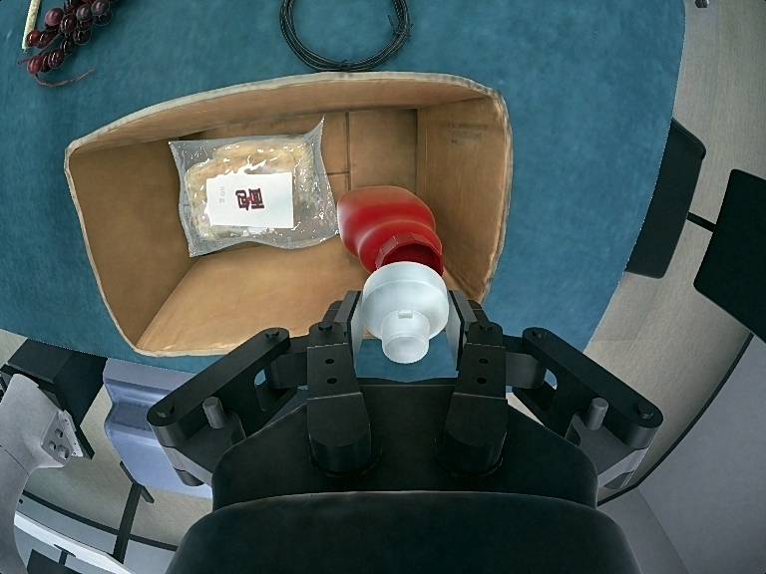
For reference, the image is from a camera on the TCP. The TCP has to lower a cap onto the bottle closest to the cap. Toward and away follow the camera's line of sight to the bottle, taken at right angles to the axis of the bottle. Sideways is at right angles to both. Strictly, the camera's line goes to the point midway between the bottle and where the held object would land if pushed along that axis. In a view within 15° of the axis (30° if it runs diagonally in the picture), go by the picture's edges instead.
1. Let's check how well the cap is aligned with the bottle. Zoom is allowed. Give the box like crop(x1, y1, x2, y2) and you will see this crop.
crop(330, 170, 540, 380)
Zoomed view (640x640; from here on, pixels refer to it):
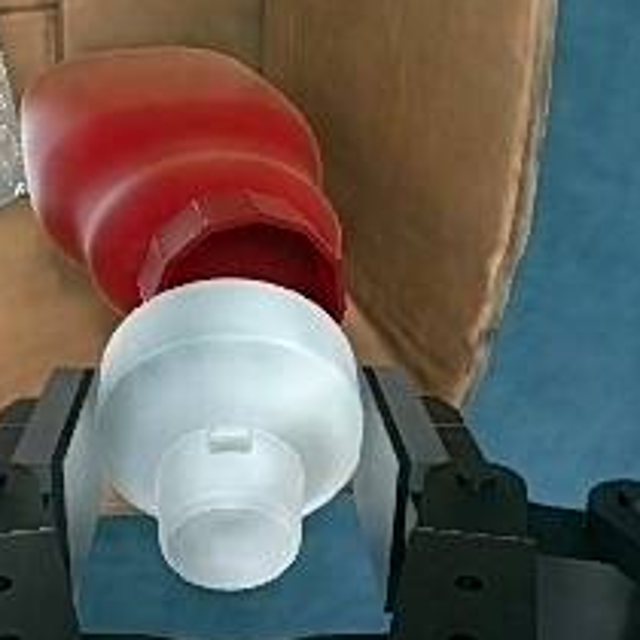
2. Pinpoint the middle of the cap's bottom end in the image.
(228, 382)
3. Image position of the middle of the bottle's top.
(250, 310)
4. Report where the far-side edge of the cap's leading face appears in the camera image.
(273, 465)
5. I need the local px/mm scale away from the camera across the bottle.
5.0
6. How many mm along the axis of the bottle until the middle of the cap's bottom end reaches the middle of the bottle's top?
15.3 mm
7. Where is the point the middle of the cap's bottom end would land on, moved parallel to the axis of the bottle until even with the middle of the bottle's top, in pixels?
(209, 339)
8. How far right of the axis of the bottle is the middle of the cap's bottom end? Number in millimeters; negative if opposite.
-8.6
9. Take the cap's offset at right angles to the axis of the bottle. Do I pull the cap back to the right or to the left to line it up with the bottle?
right
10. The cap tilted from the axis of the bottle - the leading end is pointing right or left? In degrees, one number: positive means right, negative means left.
15
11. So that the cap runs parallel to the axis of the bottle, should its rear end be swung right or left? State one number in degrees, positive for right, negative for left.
15
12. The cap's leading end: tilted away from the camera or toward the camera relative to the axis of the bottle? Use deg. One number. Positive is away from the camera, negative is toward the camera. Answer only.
-5
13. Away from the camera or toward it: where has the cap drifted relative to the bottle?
Away from it
